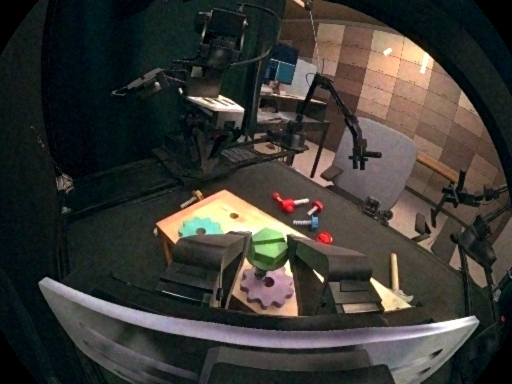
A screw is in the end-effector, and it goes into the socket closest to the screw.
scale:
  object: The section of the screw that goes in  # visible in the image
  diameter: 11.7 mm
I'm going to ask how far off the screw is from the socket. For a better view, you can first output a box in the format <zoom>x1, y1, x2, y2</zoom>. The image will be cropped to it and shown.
<zoom>210, 220, 310, 320</zoom>
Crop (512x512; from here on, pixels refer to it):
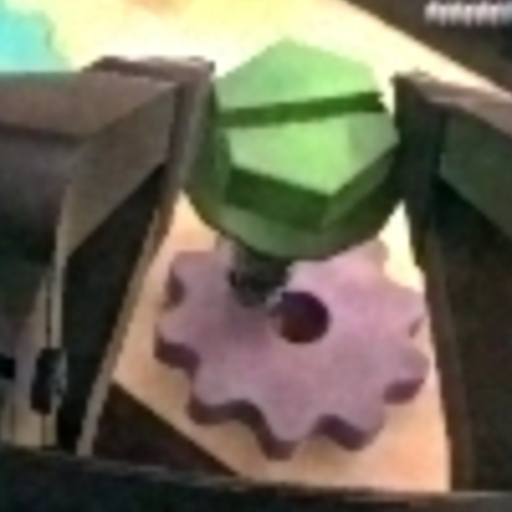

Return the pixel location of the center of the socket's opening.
(299, 316)

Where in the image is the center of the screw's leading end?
(254, 283)

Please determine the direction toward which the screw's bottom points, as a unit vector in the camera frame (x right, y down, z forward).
[-0.10, 0.75, 0.66]

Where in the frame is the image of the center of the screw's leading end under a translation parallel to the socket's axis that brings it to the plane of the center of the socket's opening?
(250, 294)

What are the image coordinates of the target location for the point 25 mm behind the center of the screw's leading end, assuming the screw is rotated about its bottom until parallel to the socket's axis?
(279, 202)

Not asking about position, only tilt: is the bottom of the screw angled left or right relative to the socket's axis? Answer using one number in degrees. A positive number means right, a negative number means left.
0

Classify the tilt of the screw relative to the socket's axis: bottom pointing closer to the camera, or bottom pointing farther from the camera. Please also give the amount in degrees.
10 deg farther

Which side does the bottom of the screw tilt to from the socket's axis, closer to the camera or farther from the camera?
farther
